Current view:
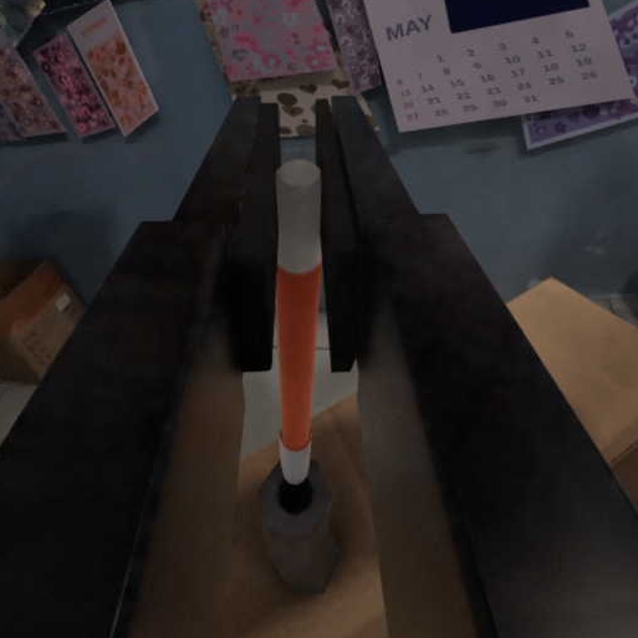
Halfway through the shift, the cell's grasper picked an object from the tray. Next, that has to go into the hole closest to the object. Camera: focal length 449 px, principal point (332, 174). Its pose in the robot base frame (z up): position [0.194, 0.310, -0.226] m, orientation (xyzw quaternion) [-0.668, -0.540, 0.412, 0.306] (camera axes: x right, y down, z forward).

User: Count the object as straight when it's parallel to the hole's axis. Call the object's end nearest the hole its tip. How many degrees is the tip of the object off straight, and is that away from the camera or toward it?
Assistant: 9°, away from the camera
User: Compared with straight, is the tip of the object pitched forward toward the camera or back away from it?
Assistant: The tip is pitched back away from the camera.
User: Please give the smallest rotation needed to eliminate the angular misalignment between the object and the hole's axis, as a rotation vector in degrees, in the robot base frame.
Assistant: [-1, -9, 3]
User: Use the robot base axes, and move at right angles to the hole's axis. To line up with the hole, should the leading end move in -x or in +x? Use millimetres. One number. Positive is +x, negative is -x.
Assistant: +3
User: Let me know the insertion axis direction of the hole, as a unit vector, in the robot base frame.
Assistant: [-0.11, -0.27, -0.96]
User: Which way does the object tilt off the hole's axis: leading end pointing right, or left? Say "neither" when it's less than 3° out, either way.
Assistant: neither
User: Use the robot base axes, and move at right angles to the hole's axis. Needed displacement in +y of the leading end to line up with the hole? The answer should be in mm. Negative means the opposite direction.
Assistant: 0
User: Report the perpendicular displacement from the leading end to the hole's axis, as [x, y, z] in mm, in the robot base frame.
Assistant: [2.5, 0.0, -0.3]
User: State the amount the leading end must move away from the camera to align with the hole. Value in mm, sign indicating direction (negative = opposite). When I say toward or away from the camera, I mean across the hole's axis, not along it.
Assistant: -3
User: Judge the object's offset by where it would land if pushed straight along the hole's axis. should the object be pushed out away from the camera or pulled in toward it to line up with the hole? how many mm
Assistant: pulled in toward the camera, 3 mm
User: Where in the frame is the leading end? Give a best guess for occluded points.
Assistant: (295, 471)
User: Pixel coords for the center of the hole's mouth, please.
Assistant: (295, 492)
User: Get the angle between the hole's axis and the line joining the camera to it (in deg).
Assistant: 21
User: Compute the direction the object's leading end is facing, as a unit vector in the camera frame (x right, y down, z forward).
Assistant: [-0.06, 0.73, 0.68]
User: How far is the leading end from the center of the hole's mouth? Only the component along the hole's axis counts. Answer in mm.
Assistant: 11 mm
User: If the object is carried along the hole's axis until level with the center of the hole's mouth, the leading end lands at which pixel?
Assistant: (294, 485)
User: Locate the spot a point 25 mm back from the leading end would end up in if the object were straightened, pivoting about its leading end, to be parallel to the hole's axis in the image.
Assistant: (296, 436)
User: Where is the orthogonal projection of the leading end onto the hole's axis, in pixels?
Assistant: (295, 479)
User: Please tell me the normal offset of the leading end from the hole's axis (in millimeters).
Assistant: 3
